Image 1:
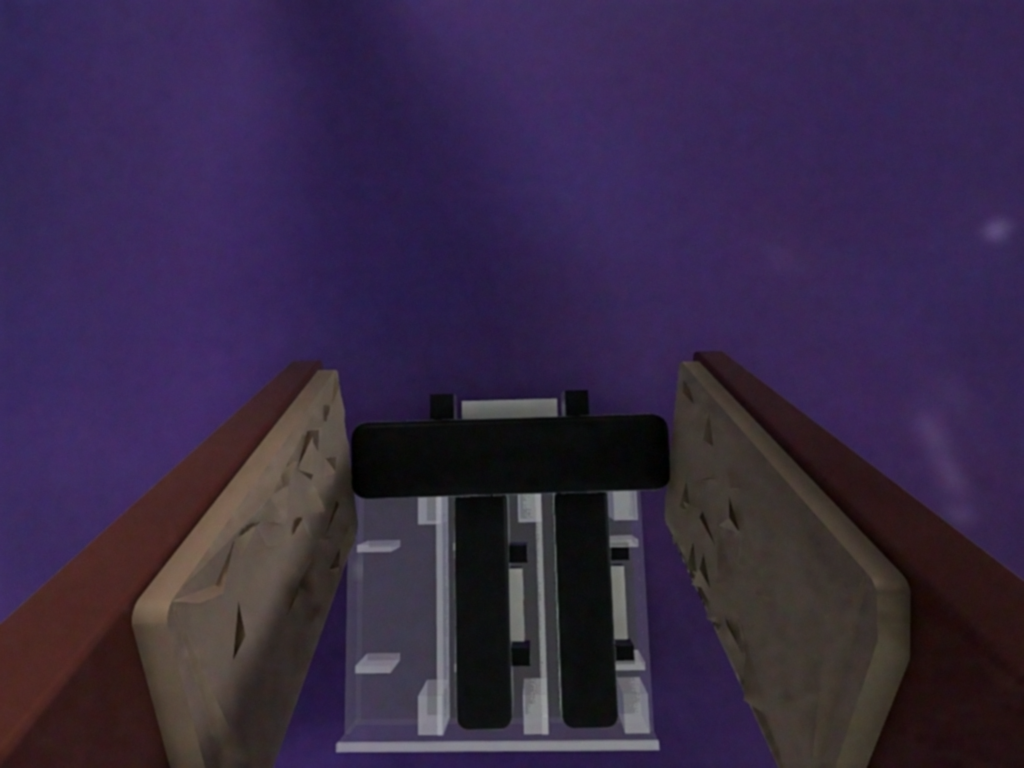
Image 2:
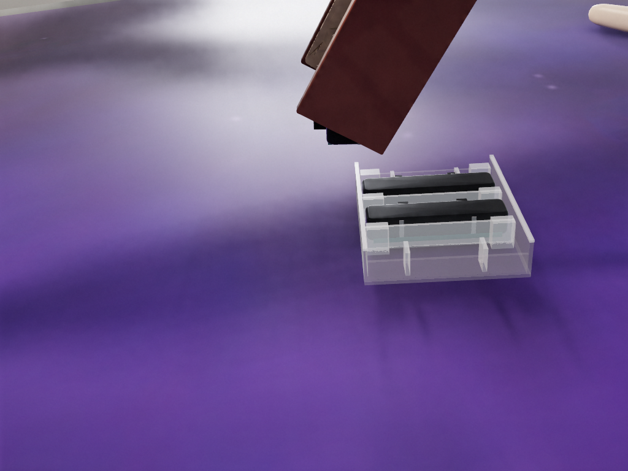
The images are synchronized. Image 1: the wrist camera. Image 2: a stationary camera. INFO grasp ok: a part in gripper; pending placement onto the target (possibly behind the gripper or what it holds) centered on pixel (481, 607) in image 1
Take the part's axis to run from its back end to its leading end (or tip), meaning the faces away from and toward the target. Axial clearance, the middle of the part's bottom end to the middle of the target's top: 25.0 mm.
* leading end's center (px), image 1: (510, 443)
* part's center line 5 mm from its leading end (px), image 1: (510, 443)
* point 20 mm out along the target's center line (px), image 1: (468, 640)
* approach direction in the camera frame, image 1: [0.04, 0.15, 0.99]
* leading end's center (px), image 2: (337, 121)
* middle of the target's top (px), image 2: (435, 208)
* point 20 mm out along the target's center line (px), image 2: (437, 143)
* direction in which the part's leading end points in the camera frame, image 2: [0.02, 0.89, 0.46]
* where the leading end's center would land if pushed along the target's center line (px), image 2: (341, 202)
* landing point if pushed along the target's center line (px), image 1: (516, 450)
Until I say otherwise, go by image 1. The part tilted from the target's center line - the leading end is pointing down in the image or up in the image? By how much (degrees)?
2° up
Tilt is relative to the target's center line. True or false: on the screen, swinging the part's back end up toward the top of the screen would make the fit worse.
False
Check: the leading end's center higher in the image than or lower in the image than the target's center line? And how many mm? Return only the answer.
26.6 mm higher
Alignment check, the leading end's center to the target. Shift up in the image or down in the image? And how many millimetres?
26.6 mm down
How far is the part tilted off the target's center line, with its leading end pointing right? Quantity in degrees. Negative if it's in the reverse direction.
-3
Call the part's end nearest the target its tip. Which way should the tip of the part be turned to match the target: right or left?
Right
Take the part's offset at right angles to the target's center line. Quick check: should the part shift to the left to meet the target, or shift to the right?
It should shift to the left.
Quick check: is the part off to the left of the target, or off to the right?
It's off to the right.
